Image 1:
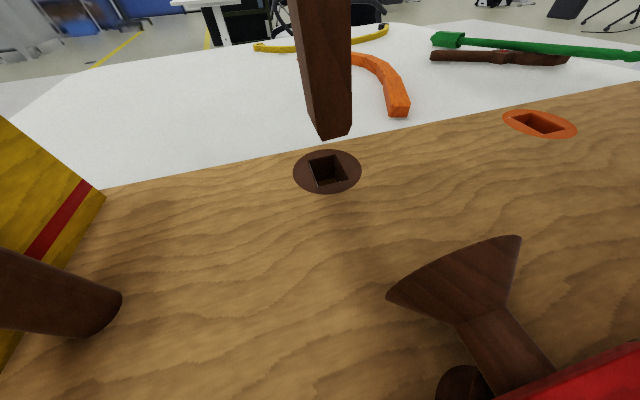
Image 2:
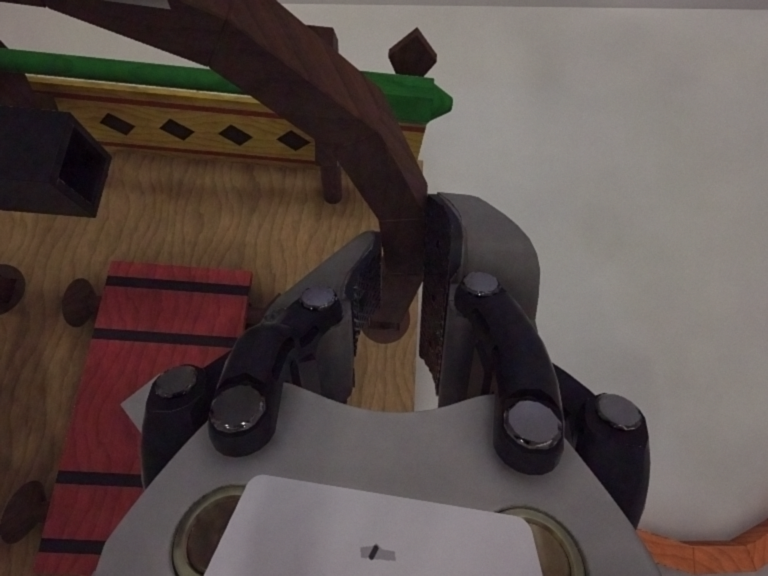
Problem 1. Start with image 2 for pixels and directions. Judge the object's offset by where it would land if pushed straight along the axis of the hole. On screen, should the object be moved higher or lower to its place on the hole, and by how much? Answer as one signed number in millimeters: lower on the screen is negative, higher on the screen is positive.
+1.5 mm
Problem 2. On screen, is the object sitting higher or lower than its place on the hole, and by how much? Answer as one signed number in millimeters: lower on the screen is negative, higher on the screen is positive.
-1.5 mm
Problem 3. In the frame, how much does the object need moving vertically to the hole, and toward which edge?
1.5 mm, toward the top edge
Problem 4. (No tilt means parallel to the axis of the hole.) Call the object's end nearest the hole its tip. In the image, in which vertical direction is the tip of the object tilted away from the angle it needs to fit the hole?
Down
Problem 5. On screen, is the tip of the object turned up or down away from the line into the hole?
down
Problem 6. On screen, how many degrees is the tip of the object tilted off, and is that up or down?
4°, down
